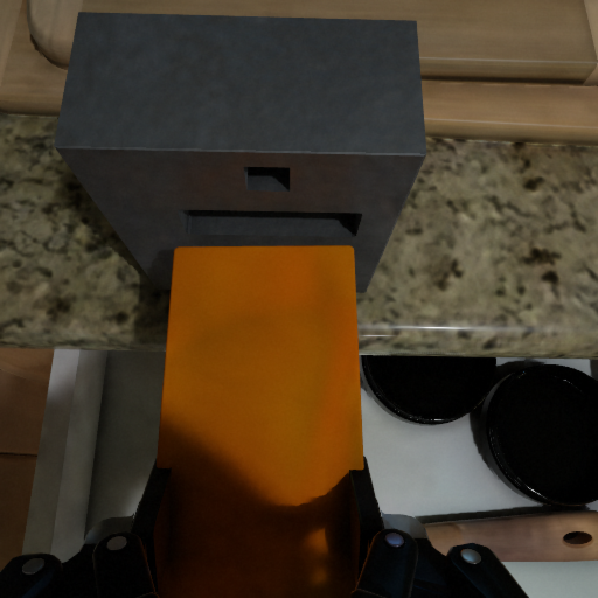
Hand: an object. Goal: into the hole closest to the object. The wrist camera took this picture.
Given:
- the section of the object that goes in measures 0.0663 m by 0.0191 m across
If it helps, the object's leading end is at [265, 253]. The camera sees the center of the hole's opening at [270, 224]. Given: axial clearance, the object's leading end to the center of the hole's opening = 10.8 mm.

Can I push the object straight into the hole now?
No. Move the object 1.6 mm right and 3.7 mm closer to the camera. Then guide it straight in.
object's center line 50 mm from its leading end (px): [264, 385]
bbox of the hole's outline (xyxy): [176, 209, 362, 237]
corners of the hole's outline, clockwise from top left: [176, 209], [362, 213], [355, 237], [186, 234]
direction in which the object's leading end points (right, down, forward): [-0.01, -0.96, 0.29]
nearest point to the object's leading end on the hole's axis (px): [269, 250]
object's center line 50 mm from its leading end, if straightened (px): [261, 385]
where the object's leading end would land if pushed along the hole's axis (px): [266, 228]
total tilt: 2°
